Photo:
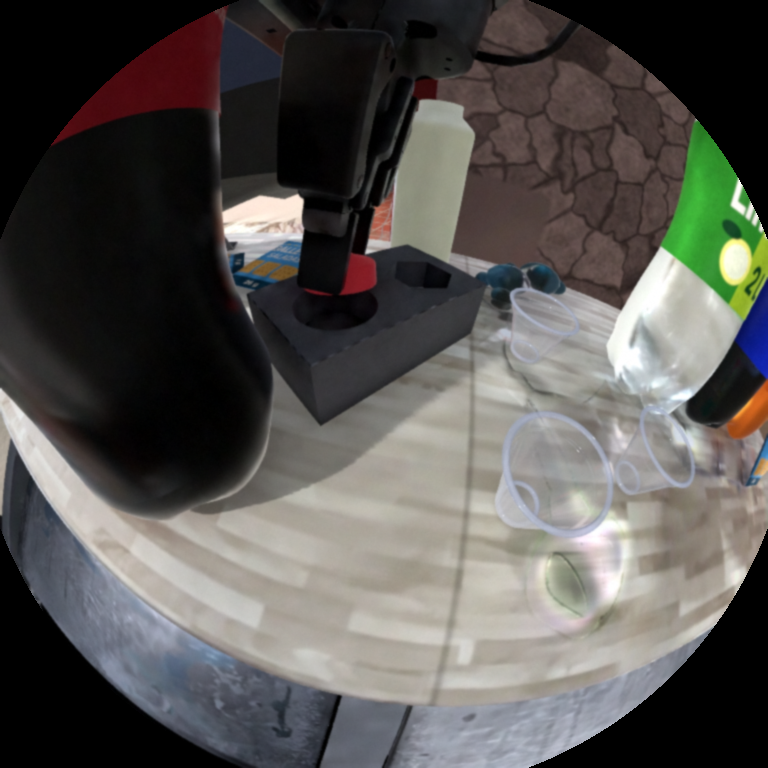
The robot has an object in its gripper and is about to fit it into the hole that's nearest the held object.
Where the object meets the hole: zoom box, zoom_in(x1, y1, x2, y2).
zoom_in(250, 170, 430, 350)
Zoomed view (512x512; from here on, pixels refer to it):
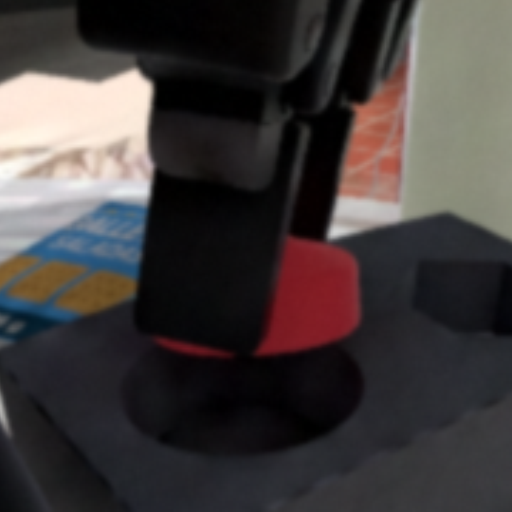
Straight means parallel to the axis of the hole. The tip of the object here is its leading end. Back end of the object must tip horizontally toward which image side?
Right
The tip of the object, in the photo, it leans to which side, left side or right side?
right
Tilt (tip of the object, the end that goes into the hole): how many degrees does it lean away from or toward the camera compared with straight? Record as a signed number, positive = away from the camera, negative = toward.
-11°
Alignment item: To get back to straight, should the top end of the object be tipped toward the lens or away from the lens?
The top end should be tipped 11° toward the lens.
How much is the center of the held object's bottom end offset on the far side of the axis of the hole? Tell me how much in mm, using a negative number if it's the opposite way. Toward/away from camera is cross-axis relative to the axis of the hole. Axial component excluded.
15.0
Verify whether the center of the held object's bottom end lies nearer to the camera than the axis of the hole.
No
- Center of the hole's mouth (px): [241, 381]
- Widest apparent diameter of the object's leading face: 209 px
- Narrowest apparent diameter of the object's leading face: 61 px
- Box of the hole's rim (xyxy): [119, 323, 364, 455]
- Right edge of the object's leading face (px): [359, 316]
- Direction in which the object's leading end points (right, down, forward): [-0.02, 0.79, 0.61]
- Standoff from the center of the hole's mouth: 3.9 mm
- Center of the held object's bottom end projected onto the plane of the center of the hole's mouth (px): [255, 339]
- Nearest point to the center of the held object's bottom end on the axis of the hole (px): [241, 362]
